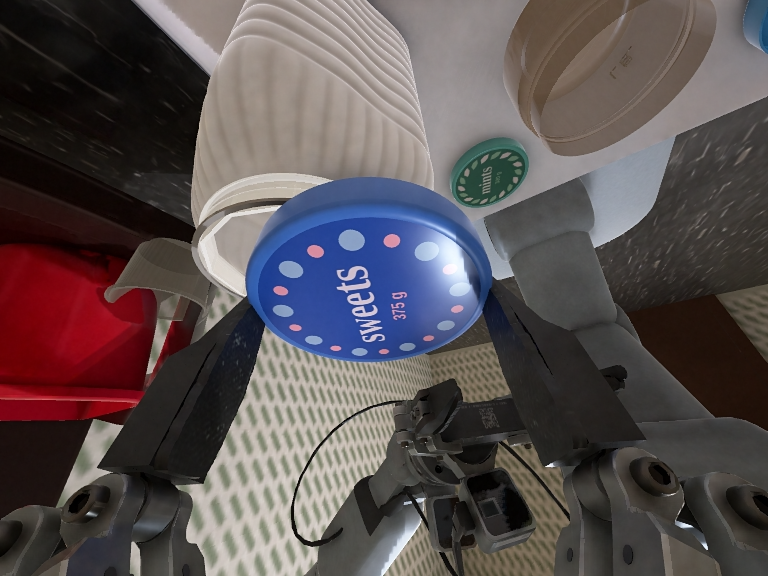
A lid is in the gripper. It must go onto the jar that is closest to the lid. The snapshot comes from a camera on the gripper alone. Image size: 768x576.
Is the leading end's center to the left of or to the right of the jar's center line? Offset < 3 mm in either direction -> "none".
right
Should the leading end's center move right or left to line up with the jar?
left
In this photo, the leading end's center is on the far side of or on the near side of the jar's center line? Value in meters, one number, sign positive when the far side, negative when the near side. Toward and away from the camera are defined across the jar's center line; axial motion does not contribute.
-0.0112
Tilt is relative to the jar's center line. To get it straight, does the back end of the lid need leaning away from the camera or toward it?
Away from the camera
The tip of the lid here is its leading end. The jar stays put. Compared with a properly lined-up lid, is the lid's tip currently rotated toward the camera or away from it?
The tip is rotated 13° away from the camera.
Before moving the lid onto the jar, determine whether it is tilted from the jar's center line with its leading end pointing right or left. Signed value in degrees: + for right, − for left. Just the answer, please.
3
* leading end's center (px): (371, 284)
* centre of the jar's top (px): (308, 275)
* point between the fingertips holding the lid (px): (371, 274)
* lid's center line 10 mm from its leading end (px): (371, 304)
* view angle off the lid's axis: 47 degrees
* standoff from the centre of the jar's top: 0.0101 m
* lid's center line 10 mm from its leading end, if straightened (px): (372, 307)
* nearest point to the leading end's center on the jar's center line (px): (306, 296)
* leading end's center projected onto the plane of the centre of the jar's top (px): (370, 263)
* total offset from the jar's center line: 0.0287 m
